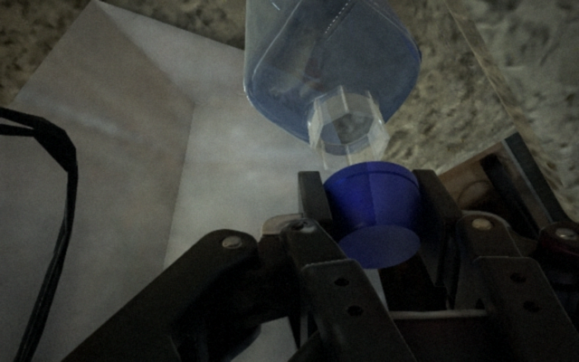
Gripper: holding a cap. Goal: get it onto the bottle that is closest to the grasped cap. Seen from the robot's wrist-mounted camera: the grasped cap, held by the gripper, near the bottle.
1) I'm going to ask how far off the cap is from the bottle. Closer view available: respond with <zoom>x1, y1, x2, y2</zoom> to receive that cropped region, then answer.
<zoom>290, 50, 540, 300</zoom>
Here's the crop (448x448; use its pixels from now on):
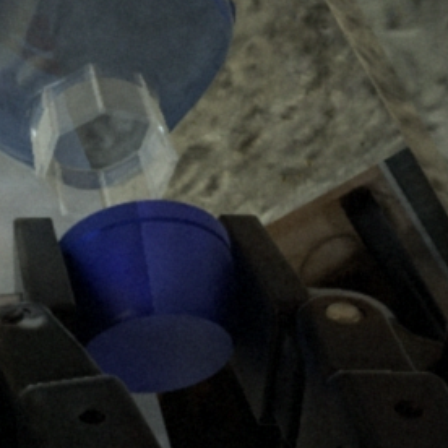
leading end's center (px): (139, 253)
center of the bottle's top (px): (108, 168)
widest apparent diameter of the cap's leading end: 178 px
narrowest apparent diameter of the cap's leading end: 105 px
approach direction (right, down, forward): [-0.04, -0.60, 0.80]
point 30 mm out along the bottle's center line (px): (134, 272)
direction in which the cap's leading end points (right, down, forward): [-0.03, -0.78, 0.62]
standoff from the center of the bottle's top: 12.7 mm
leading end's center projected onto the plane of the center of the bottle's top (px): (128, 211)
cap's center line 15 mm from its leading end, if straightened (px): (154, 308)
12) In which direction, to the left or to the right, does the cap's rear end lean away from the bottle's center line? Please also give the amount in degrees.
4° left
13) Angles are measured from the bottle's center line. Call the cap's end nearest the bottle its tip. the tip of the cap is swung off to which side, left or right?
right
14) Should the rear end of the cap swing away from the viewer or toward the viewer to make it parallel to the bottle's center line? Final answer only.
toward
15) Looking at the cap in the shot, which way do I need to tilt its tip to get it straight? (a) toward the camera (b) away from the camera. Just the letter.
b
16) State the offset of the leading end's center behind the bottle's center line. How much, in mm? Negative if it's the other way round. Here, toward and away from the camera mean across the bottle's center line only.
+10.8
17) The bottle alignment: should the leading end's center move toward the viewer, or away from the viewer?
toward
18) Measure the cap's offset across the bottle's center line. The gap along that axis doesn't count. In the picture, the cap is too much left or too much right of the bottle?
Too much right
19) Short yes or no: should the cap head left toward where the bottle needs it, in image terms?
Yes
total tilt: 14°
